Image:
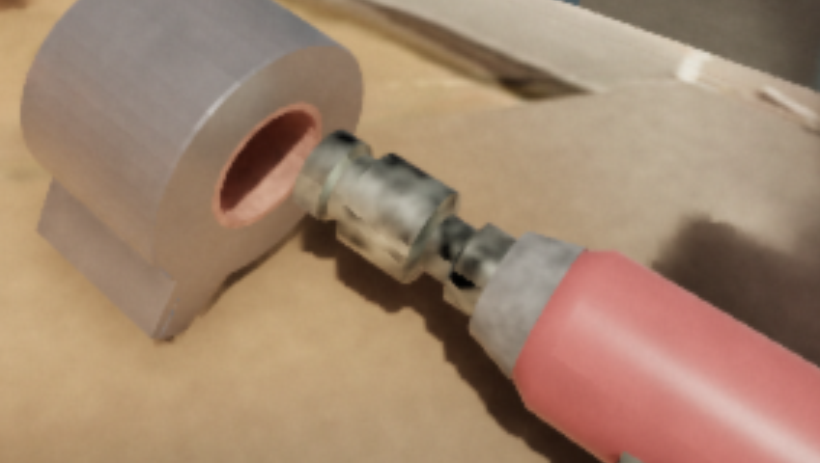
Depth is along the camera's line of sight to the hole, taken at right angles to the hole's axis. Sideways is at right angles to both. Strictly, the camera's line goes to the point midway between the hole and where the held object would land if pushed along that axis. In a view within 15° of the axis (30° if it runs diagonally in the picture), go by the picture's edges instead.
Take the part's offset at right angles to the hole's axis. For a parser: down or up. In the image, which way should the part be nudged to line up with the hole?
down
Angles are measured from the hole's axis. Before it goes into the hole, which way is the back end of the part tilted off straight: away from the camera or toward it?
The back end is tilted 2° away from the camera.
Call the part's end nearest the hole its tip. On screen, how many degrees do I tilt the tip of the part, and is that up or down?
3°, up
